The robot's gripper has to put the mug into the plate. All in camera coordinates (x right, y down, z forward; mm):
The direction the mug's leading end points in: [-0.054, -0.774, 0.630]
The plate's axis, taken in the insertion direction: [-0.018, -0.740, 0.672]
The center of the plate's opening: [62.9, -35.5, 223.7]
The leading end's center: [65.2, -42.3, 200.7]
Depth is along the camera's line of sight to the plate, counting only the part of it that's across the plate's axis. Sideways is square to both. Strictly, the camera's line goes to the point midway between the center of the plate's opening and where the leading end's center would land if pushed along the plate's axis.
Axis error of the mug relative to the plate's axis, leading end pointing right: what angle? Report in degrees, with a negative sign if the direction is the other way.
0
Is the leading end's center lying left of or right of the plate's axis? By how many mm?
right, 11.7 mm
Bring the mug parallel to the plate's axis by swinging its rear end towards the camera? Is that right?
yes
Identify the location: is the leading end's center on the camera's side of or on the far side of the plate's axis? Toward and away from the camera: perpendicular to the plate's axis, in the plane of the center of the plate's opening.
camera's side
